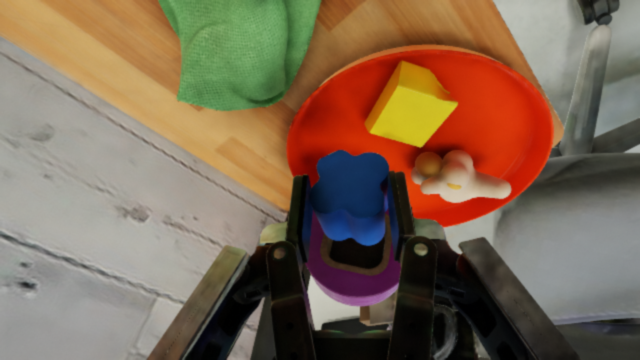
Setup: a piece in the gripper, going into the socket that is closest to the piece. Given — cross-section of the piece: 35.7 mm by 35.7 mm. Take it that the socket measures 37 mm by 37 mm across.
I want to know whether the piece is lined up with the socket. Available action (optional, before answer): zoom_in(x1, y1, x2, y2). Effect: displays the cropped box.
zoom_in(280, 170, 420, 310)
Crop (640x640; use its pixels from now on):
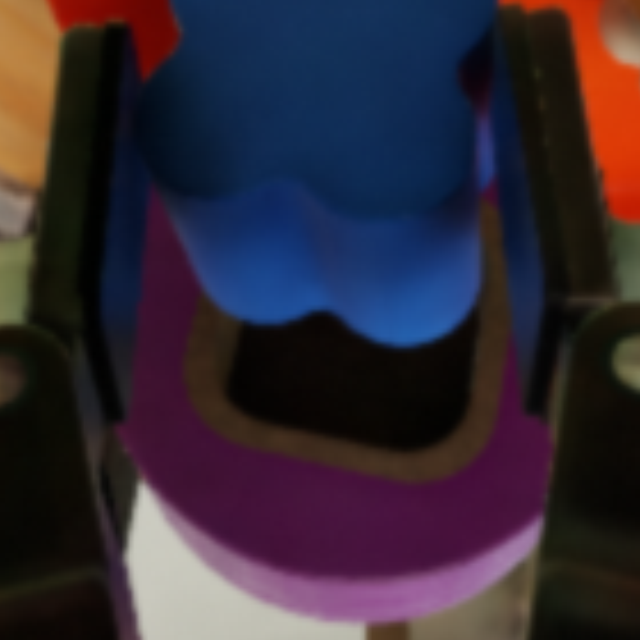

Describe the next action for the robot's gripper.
Swing the piece's tail end 4.5° to the right, pivoting on its leading end. Shift the piece 0.6 mm to the right and 3.6 mm nearer to the camera. Then guide it straight in.

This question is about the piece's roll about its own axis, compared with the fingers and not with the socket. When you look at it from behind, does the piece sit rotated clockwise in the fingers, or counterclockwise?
clockwise

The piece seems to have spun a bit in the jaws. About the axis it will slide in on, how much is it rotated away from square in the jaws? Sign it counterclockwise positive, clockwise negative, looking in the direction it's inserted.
-12.1°

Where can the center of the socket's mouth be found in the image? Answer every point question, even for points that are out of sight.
(352, 311)

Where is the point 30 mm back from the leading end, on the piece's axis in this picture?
(324, 94)

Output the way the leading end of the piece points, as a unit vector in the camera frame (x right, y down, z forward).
[0.18, 0.48, 0.86]

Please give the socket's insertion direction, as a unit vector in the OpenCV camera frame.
[0.10, 0.47, 0.87]

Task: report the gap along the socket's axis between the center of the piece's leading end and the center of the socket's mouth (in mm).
32.5 mm

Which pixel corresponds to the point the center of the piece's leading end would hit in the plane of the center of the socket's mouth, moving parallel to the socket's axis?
(348, 287)
